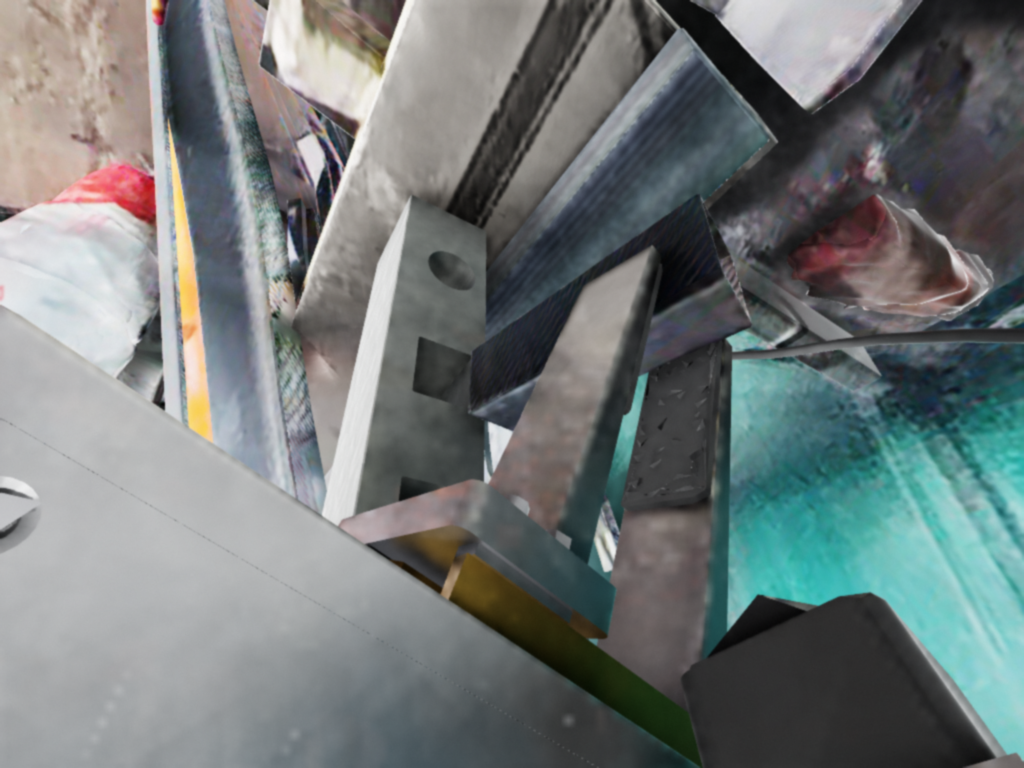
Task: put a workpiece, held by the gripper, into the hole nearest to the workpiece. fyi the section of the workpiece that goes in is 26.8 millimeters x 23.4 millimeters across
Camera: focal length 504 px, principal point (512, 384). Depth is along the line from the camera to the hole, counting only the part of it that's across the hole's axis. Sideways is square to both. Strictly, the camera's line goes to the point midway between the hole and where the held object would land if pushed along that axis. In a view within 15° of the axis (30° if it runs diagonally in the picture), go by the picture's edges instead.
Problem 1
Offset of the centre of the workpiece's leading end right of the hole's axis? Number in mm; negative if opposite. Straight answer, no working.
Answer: 18.2
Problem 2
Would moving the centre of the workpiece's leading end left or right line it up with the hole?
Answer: left
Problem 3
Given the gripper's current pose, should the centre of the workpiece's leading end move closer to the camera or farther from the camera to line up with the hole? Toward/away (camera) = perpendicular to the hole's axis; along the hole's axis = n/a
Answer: farther
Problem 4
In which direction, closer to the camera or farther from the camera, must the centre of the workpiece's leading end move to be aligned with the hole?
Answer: farther
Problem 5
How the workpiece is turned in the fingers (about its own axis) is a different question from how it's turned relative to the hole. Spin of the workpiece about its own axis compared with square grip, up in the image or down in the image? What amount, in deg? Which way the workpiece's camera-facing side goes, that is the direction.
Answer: 21° down
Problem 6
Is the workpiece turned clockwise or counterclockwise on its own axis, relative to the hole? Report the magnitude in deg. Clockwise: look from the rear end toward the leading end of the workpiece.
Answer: 3° counterclockwise
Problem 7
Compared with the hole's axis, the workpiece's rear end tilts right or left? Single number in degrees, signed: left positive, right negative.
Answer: -14
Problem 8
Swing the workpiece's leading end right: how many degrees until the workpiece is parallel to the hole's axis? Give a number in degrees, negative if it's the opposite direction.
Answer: 14
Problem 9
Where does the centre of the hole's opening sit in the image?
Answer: (444, 372)
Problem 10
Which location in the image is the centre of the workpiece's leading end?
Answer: (491, 391)
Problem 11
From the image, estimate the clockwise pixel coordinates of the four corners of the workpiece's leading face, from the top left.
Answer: (470, 350), (512, 372), (512, 433), (467, 414)
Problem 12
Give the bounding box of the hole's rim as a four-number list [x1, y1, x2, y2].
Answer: [412, 336, 473, 410]
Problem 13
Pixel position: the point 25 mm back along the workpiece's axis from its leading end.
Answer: (539, 364)
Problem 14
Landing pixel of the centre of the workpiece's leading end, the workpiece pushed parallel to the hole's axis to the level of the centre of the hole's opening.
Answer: (477, 407)
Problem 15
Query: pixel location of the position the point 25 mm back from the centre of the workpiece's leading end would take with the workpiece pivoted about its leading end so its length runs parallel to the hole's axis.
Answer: (527, 352)
